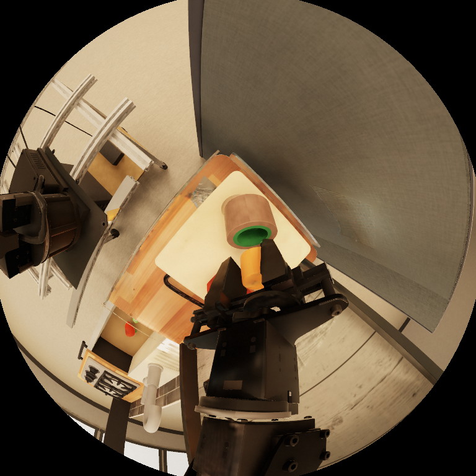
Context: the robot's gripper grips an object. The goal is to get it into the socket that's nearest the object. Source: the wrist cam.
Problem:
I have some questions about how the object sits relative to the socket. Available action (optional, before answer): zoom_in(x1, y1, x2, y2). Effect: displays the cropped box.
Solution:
zoom_in(220, 200, 320, 300)
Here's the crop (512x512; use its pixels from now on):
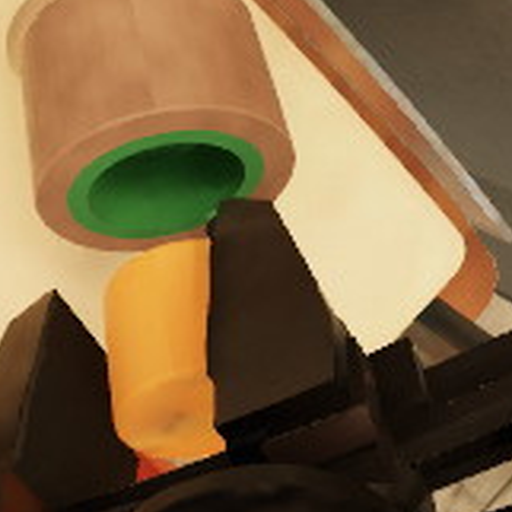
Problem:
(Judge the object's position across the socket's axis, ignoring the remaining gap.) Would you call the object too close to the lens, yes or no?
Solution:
No
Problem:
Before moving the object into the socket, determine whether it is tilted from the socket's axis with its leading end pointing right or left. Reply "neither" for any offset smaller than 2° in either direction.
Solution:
neither
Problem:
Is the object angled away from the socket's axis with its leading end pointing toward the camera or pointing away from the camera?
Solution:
away
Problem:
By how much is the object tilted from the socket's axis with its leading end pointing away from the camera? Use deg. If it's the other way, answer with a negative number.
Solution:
14
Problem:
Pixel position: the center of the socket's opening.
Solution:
[167, 189]
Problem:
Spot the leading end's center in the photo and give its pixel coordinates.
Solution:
[182, 290]
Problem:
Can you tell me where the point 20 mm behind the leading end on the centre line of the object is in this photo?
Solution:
[201, 392]
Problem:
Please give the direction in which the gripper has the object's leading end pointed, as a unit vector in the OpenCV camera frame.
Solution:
[-0.08, -0.70, 0.71]
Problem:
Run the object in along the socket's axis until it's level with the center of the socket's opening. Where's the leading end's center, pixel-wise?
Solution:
[164, 198]
